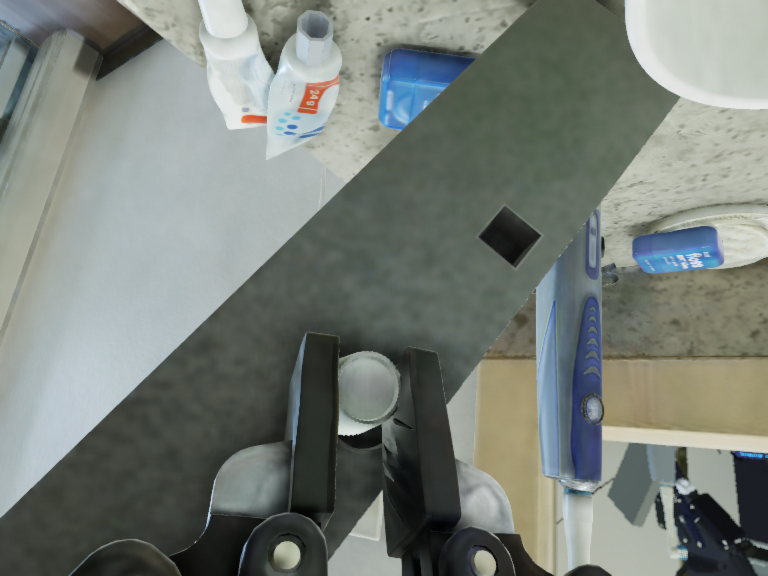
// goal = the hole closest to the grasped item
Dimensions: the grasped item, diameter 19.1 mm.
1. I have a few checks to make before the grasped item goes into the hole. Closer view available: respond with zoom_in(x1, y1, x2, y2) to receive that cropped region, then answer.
zoom_in(230, 270, 460, 500)
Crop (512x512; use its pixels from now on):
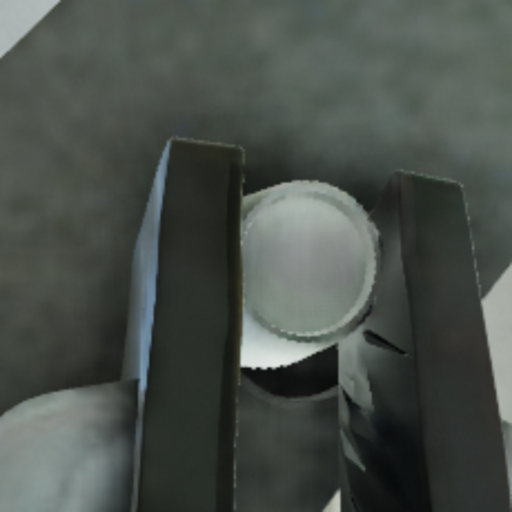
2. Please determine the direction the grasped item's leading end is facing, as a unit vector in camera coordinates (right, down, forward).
[-0.28, 0.27, 0.92]
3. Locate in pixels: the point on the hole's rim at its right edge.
(395, 308)
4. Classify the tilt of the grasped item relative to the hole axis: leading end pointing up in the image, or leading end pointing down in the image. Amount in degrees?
Up, 0.3°
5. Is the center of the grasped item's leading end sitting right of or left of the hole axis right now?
Left
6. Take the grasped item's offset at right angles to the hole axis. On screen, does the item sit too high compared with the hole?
Yes
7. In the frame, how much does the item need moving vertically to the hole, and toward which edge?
3 mm, toward the bottom edge
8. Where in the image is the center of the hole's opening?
(308, 308)
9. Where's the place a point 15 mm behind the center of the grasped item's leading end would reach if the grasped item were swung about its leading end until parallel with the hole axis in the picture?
(277, 268)
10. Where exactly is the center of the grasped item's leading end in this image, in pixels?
(264, 279)
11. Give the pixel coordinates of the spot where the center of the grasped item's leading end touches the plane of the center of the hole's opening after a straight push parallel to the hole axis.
(263, 280)
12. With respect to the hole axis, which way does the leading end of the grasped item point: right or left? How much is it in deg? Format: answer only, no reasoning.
Left, 7.1°
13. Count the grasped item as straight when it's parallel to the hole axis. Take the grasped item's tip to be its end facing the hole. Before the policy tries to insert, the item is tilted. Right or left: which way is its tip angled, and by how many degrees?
Left, 7.1 degrees
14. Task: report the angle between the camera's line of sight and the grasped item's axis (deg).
12.5°
